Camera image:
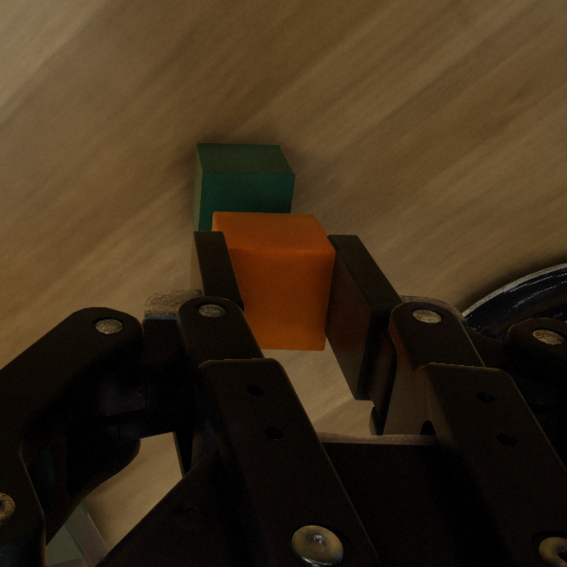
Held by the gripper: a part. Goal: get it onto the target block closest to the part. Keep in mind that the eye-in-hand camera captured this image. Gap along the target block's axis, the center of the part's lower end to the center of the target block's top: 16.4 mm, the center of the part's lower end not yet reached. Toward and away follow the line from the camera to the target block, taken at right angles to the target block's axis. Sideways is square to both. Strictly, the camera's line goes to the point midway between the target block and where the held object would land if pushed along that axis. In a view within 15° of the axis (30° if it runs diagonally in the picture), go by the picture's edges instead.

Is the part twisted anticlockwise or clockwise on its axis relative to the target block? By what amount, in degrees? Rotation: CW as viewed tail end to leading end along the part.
Anticlockwise, 0.1 degrees
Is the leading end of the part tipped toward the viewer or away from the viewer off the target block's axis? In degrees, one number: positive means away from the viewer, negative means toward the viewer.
4.6
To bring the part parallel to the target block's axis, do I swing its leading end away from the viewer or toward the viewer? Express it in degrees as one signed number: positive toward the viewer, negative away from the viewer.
4.6
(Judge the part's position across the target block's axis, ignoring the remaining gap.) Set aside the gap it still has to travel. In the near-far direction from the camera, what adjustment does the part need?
Move it nearer the camera.
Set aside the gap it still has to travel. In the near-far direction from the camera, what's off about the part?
It's too far from the camera.
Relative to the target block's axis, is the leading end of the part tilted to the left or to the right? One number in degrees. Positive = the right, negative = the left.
-1.4
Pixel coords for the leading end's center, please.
(259, 258)
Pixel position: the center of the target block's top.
(244, 216)
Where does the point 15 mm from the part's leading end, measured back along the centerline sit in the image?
(268, 282)
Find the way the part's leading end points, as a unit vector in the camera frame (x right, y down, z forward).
[0.03, -0.40, 0.92]
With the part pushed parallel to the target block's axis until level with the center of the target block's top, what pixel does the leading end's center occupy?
(250, 231)
